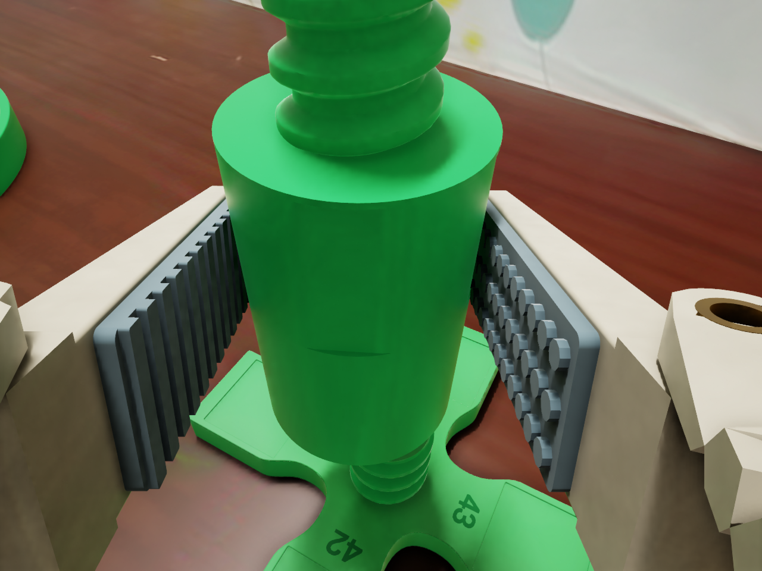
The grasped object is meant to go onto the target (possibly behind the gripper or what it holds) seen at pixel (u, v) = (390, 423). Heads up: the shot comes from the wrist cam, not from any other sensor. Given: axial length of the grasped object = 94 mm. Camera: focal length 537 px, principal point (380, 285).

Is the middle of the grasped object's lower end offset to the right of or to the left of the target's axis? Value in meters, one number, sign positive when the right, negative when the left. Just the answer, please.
-0.0081
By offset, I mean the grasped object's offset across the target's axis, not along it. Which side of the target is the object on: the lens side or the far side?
the lens side
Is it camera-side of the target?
Yes.
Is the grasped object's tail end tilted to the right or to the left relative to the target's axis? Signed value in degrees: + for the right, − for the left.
0
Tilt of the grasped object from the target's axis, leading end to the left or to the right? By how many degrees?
0 deg
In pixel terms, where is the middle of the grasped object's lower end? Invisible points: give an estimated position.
(360, 381)
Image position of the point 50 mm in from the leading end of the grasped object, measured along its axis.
(359, 210)
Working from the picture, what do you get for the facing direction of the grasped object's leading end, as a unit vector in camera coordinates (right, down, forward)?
[-0.02, 0.71, 0.71]
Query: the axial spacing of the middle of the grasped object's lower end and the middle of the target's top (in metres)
0.0245 m
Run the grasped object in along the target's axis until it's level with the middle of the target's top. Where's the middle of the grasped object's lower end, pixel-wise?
(360, 434)
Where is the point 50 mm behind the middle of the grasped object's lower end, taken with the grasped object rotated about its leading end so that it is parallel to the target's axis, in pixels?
(361, 210)
